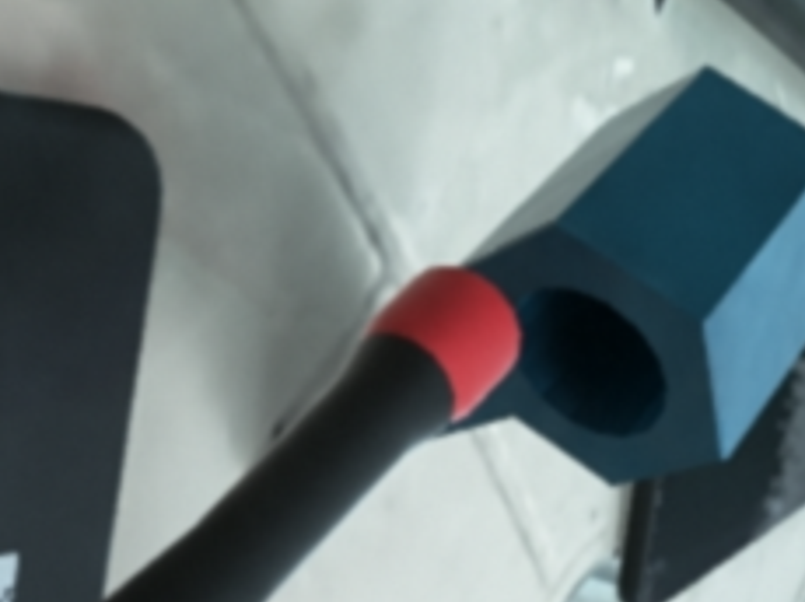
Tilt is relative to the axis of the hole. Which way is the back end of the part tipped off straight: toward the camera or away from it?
The back end is tipped toward the camera.
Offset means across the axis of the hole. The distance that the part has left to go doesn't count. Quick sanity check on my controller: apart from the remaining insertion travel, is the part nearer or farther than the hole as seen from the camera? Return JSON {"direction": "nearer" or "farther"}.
{"direction": "nearer"}
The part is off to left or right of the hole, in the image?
Left
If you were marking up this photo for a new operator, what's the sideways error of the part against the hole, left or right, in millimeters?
Left, 9.9 mm
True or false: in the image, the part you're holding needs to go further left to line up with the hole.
False
